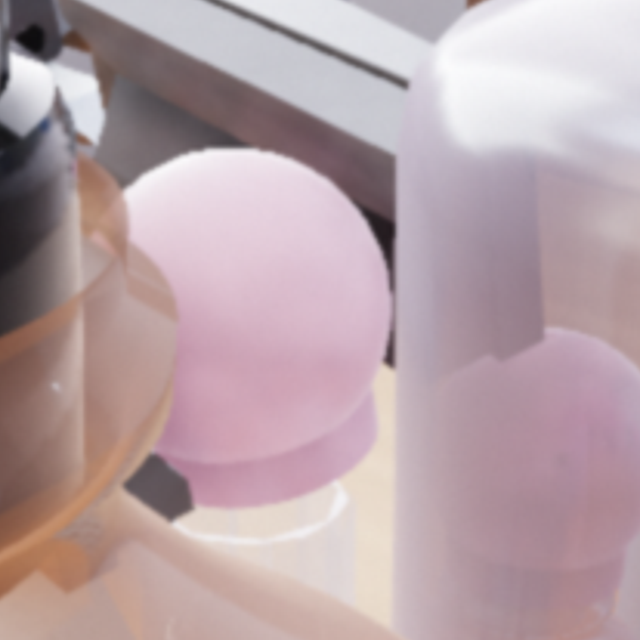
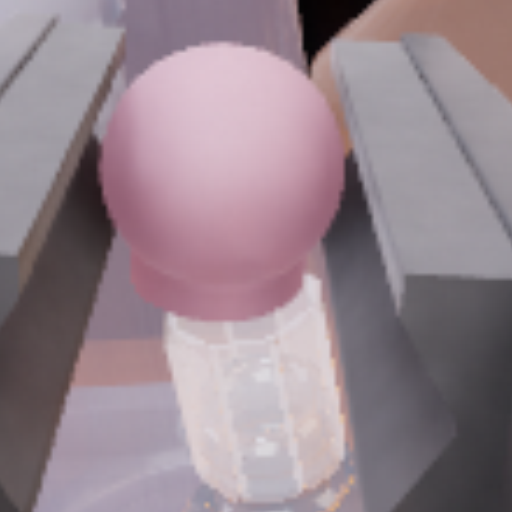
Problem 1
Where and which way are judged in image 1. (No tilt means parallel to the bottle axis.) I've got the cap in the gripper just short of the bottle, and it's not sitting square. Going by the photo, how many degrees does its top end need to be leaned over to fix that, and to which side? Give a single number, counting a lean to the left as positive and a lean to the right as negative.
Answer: -12°

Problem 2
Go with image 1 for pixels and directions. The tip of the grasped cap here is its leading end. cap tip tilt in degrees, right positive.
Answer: 12

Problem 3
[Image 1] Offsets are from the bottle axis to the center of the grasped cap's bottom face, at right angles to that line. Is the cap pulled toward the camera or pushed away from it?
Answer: pushed

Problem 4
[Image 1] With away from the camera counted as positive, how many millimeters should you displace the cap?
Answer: -1 mm

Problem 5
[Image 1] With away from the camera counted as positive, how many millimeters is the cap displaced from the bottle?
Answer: 1 mm

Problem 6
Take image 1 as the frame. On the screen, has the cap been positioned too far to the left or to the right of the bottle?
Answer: It has been positioned too far to the right.

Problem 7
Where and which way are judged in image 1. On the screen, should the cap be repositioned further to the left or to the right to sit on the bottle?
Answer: It should be repositioned further to the left.

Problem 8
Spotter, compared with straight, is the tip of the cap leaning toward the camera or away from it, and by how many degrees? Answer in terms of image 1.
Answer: Away from the camera, 6°
